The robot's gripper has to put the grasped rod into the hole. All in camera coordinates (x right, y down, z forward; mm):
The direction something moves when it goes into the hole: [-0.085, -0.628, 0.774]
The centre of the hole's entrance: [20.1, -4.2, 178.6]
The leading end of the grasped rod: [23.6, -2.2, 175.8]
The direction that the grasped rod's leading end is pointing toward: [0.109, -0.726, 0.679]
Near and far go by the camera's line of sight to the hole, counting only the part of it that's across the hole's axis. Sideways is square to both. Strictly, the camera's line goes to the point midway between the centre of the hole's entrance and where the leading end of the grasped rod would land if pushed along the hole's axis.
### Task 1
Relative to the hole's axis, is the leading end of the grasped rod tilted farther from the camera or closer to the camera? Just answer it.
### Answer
Closer
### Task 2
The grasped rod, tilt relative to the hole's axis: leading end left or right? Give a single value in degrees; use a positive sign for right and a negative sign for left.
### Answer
+13
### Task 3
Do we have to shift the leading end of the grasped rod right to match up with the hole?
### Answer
No
